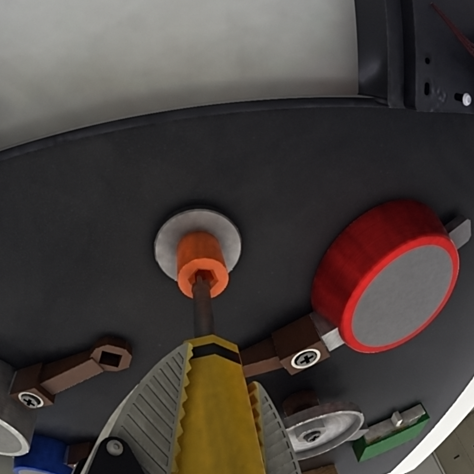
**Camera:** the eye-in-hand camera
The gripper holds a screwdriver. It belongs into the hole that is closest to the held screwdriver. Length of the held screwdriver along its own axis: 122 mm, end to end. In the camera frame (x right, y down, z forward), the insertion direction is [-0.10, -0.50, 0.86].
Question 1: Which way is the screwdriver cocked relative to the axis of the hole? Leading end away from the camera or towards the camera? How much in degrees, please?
Away, 10°
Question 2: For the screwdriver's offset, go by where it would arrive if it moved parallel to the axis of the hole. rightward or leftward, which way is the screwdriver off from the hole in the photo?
leftward
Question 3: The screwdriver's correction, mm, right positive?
2 mm
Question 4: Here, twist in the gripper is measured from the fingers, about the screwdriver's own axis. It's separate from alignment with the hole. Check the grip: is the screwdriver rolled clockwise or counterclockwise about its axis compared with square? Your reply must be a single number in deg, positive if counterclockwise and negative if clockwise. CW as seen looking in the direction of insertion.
+1
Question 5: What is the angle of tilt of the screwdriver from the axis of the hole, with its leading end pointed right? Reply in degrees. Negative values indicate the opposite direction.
+2
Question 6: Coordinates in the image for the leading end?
(200, 282)
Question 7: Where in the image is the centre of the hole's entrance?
(203, 280)
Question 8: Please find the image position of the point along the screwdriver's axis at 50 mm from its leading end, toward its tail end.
(205, 337)
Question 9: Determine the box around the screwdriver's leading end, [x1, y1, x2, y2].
[191, 273, 210, 290]
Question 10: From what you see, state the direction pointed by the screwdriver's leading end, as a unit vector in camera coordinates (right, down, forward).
[-0.05, -0.34, 0.94]
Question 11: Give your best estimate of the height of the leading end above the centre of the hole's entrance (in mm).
2 mm
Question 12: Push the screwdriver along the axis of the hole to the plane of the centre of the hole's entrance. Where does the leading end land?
(200, 280)
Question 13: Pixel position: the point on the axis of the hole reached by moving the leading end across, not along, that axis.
(203, 282)
